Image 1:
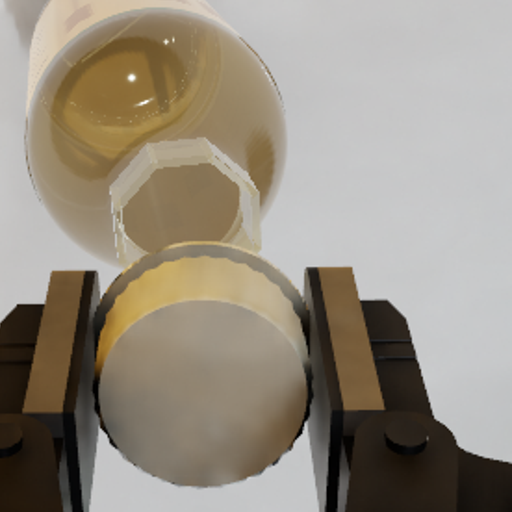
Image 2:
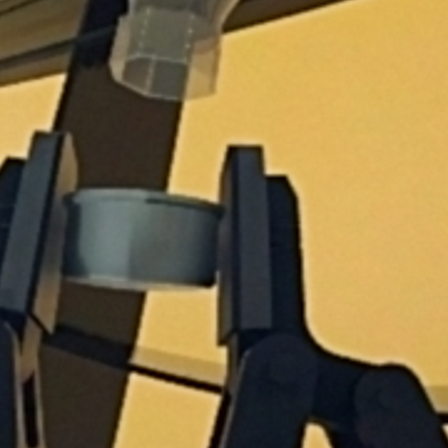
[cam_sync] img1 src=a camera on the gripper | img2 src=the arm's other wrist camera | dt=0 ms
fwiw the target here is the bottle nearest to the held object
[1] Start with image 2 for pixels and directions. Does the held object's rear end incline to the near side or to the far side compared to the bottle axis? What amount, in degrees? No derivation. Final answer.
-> 1° to the near side
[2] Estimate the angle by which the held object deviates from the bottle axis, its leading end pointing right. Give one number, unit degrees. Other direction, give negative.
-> -7
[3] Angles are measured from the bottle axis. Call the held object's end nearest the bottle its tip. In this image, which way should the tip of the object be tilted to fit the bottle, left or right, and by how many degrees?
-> Right, 7 degrees
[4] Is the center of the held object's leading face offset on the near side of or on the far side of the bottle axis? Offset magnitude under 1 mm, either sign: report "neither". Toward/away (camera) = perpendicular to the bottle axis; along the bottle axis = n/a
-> Near side
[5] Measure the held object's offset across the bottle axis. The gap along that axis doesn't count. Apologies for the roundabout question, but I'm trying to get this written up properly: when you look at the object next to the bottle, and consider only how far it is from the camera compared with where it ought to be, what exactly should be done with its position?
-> Move it farther from the camera
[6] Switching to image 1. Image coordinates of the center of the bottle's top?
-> (188, 228)
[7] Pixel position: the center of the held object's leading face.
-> (201, 347)
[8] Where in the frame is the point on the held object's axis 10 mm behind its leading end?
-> (202, 376)
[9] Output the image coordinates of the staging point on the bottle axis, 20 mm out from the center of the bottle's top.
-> (202, 267)
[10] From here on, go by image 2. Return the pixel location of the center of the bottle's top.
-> (163, 79)
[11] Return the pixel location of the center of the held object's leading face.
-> (143, 208)
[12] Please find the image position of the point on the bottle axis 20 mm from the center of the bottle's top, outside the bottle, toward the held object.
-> (147, 160)
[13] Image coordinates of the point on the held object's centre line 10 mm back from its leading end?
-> (139, 256)
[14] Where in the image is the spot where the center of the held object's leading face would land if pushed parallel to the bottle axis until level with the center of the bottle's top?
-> (171, 66)
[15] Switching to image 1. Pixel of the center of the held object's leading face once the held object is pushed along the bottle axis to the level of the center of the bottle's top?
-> (179, 274)
